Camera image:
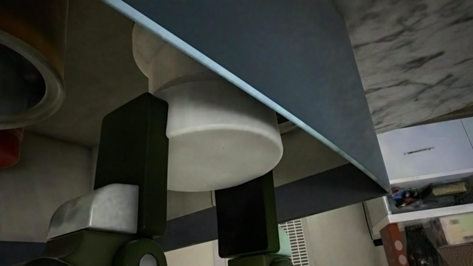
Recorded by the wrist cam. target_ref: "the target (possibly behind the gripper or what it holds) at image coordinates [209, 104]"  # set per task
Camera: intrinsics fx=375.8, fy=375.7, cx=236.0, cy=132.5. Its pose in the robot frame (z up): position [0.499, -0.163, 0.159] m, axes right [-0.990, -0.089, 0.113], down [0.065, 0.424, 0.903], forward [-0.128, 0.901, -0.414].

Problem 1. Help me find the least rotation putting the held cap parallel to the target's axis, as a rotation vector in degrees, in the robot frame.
[-4, 1, 0]
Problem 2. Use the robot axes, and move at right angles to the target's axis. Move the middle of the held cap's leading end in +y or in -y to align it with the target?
+y
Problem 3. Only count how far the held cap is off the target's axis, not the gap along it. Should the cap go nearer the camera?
No
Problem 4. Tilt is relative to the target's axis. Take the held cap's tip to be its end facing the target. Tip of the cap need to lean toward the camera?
Yes
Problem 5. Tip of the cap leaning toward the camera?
No
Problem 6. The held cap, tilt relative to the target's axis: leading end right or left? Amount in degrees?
left, 1 deg
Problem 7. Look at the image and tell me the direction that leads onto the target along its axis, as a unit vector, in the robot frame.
[0.00, 0.00, -1.00]
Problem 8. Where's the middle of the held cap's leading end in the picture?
(204, 122)
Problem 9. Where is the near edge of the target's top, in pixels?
(206, 71)
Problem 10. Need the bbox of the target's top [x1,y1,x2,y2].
[150, 71, 268, 129]
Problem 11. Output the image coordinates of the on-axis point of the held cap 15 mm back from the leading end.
(209, 163)
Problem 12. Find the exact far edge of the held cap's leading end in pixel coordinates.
(208, 153)
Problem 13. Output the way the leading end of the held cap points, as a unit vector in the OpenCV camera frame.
[-0.13, -0.87, 0.48]
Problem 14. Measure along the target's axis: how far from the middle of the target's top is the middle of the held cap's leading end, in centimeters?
0.82 cm
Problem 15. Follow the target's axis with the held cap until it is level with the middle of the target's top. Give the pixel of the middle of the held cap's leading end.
(202, 101)
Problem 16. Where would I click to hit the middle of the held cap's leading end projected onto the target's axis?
(211, 125)
